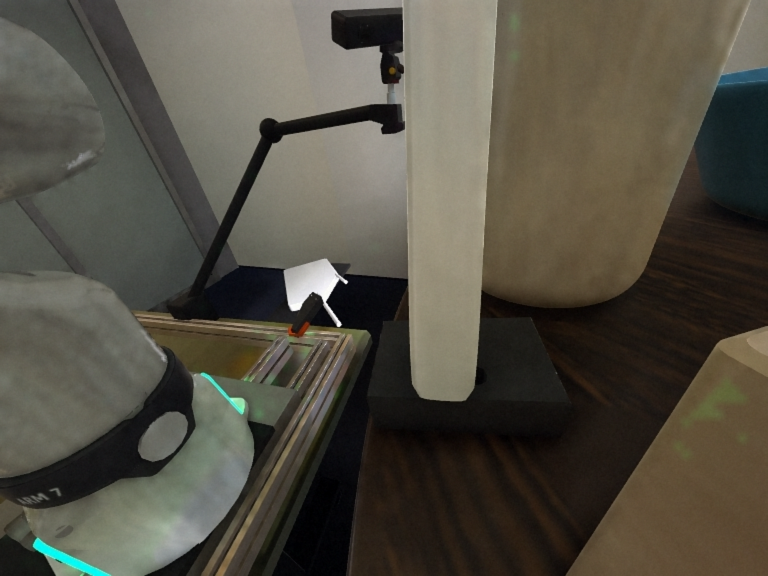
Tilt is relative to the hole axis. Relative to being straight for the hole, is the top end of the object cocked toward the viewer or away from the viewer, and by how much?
Toward the viewer, 3°
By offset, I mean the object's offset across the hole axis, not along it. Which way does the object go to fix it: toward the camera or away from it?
Away from the camera, 8 mm.
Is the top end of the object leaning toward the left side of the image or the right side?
Right side
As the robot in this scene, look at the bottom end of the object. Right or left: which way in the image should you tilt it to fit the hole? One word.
right
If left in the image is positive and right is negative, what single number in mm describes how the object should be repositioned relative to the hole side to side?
-2 mm
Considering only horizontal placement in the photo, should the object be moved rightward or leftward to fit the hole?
It should be moved rightward.
